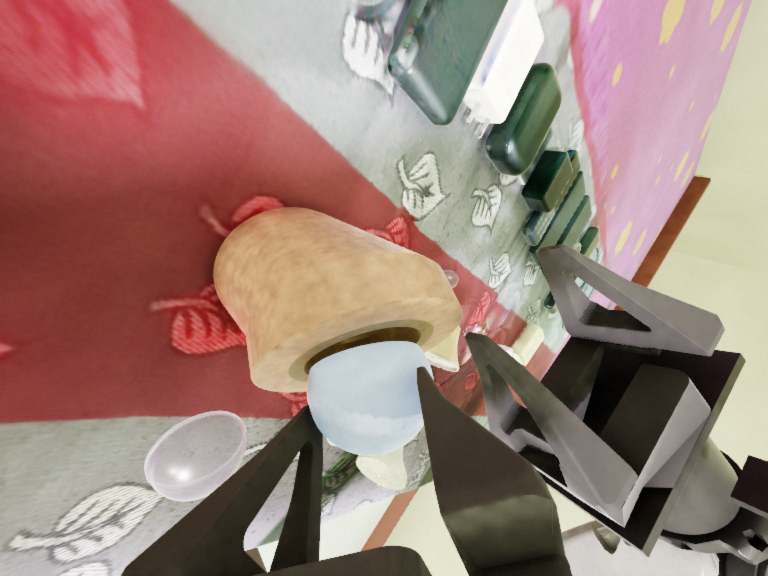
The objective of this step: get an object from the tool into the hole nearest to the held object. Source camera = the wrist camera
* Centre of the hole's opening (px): (364, 354)
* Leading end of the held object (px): (366, 361)
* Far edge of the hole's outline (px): (369, 368)
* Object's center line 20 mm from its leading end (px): (374, 402)
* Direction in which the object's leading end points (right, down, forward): [-0.22, -0.86, 0.46]
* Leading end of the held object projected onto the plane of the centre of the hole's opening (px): (364, 354)
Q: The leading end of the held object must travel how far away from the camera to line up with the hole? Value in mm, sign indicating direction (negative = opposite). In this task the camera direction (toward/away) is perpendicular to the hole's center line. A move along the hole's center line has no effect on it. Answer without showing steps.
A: +0.5
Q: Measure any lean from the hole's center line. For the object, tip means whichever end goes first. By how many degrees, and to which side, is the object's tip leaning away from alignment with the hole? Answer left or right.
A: 5 degrees, right
